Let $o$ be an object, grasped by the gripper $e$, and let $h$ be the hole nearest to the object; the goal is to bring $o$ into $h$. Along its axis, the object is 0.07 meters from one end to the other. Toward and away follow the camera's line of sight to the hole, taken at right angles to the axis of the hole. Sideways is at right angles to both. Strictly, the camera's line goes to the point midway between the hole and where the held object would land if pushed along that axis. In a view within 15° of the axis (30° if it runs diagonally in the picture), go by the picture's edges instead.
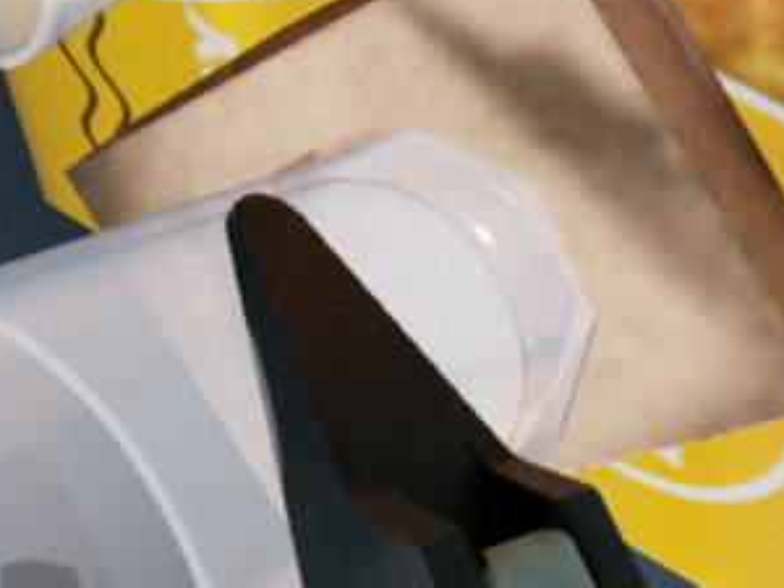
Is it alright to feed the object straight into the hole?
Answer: No. Tilt the object's rear end 12° right and 2° to the far side, pivoting on its leading end. Move the object 4 mm left and 8 mm to the far side. Then slide it straight in.
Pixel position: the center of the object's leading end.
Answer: [445, 289]
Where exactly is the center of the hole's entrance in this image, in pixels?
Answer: [406, 286]
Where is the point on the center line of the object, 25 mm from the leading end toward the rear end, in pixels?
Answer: [327, 373]
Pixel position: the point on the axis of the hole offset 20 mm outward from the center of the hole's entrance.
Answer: [341, 375]
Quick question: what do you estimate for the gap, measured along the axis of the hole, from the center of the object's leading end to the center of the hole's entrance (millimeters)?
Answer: 6
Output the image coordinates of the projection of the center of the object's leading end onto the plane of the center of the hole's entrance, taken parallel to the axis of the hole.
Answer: [461, 266]
